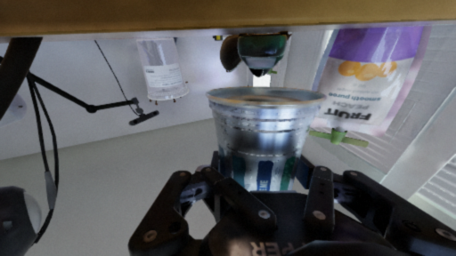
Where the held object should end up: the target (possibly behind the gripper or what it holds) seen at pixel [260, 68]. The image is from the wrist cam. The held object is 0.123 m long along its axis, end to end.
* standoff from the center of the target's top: 2.12 cm
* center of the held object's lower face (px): (261, 91)
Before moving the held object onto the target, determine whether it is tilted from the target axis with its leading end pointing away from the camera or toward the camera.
away
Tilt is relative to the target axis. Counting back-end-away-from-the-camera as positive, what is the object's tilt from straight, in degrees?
-11.1 degrees
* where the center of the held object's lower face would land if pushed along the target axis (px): (263, 64)
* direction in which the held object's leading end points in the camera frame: [0.00, -0.93, -0.36]
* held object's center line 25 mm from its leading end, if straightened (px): (259, 117)
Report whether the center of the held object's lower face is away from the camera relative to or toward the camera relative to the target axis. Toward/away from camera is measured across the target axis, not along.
away
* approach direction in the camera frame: [-0.04, -0.85, -0.53]
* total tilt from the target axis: 11.1°
